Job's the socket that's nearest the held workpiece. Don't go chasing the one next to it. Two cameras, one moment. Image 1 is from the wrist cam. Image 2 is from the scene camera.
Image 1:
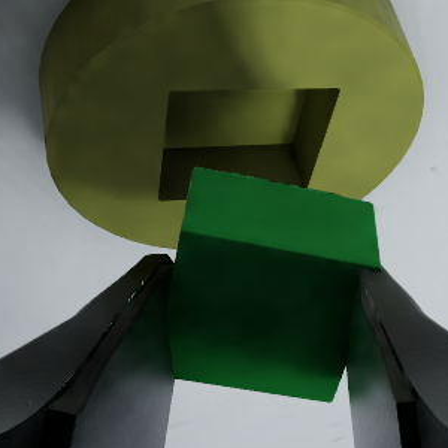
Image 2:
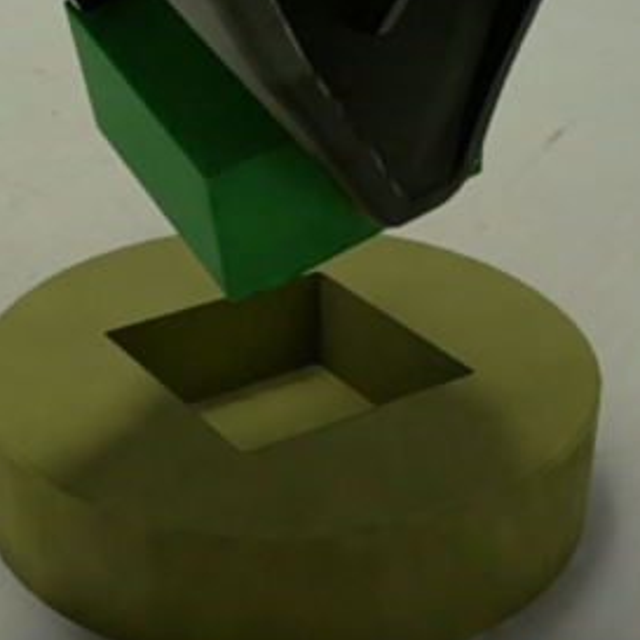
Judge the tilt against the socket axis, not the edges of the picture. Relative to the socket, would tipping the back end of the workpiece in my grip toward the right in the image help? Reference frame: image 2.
Yes

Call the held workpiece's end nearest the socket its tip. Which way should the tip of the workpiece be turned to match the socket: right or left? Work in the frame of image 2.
Left

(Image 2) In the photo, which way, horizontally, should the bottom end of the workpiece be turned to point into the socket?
Left

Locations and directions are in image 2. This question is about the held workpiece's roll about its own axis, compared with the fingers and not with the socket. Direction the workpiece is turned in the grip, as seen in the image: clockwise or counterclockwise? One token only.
clockwise

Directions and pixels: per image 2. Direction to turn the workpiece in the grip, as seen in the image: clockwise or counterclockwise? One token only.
counterclockwise

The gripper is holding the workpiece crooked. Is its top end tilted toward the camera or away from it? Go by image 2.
toward

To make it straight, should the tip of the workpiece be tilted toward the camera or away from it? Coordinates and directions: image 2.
The tip should be tilted 25° toward the camera.

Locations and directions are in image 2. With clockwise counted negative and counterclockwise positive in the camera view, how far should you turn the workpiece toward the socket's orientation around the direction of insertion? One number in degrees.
+4°

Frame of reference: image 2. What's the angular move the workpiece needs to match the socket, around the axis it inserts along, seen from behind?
4 degrees counterclockwise
